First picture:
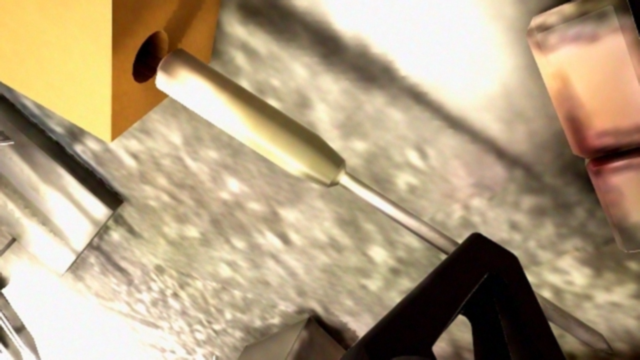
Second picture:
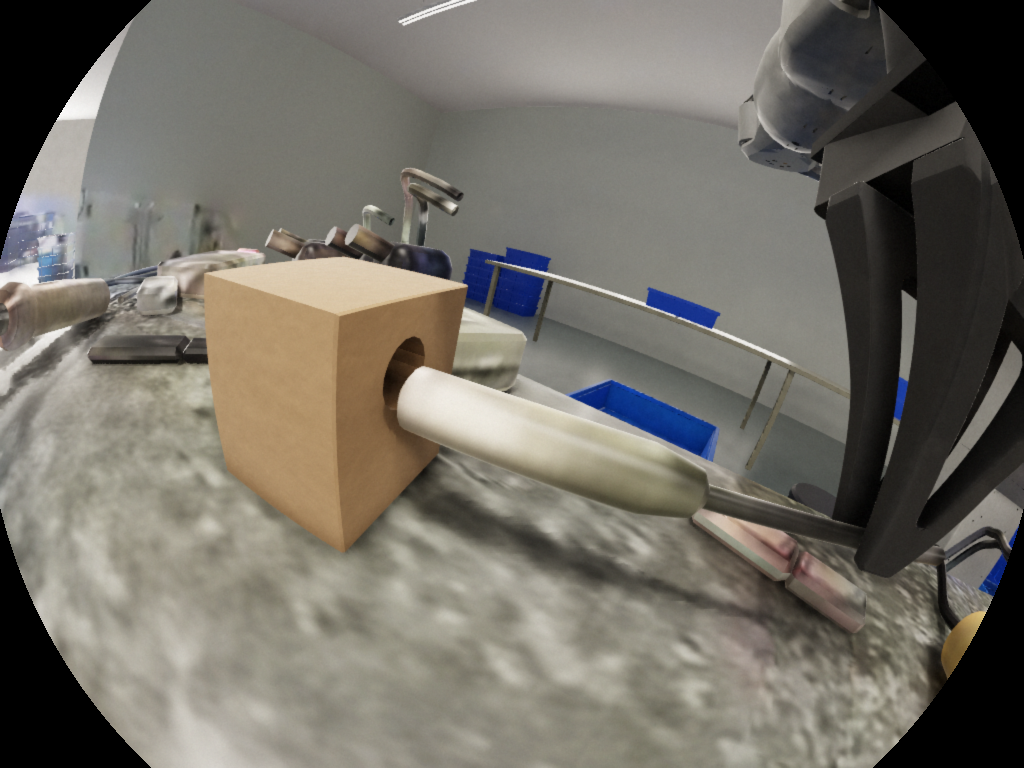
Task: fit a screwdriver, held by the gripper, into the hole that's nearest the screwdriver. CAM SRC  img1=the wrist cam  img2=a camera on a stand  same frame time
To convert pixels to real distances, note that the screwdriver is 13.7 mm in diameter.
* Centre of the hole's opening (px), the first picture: x=150, y=57
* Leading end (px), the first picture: x=165, y=65
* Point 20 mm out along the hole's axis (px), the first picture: x=209, y=89
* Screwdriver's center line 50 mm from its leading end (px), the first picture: x=305, y=155
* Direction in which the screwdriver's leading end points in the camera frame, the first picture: [-0.84, -0.54, 0.07]
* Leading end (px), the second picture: x=408, y=395
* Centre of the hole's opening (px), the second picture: x=405, y=373
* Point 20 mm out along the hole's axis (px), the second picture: x=489, y=404
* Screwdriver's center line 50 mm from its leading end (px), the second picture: x=644, y=477
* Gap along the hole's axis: 3.0 mm
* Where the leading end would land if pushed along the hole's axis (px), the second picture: x=396, y=390
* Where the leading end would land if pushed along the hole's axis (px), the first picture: x=156, y=60

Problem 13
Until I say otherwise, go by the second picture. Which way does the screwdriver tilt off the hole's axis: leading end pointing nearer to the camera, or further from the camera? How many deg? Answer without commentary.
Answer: Further, 4°

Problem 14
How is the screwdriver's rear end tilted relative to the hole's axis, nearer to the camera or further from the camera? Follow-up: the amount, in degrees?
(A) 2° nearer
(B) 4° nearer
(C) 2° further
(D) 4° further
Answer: B

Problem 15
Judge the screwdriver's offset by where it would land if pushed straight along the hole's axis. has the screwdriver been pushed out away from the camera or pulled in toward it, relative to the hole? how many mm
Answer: pulled in toward the camera, 0.9 mm

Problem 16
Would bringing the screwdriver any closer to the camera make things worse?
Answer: Yes

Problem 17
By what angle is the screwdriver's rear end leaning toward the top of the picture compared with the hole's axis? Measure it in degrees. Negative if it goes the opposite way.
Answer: 0

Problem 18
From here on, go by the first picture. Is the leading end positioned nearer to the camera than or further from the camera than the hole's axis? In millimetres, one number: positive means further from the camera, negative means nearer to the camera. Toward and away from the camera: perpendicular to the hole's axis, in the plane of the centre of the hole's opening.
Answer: 4.1

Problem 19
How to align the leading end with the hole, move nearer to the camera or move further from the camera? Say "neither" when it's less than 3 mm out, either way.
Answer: Nearer
